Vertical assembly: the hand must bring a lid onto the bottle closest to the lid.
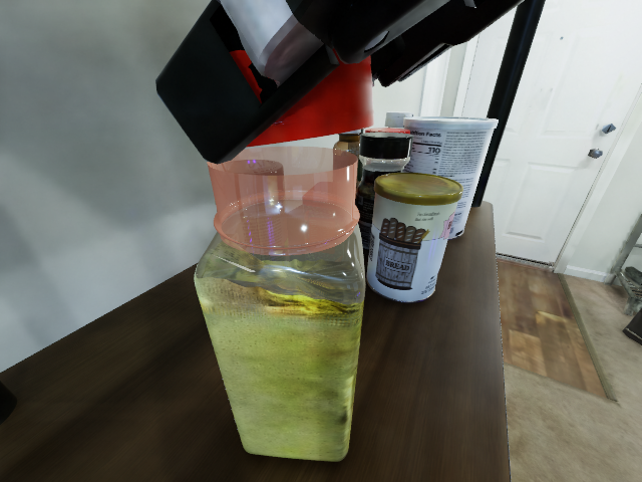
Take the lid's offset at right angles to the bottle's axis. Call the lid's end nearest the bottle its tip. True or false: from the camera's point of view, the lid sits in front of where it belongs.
False
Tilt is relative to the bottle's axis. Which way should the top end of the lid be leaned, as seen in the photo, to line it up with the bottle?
Right
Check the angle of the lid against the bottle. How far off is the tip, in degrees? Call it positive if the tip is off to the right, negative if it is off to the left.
+7°
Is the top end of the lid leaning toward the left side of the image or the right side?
Left side
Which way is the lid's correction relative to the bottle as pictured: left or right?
Left
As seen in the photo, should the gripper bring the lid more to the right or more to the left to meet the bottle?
It should bring it more to the left.
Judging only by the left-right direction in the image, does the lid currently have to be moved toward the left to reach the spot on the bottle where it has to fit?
Yes
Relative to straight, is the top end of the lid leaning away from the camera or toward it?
It leans 4 degrees away from the camera.
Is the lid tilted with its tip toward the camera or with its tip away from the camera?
It's tilted 4° with its tip toward the camera.
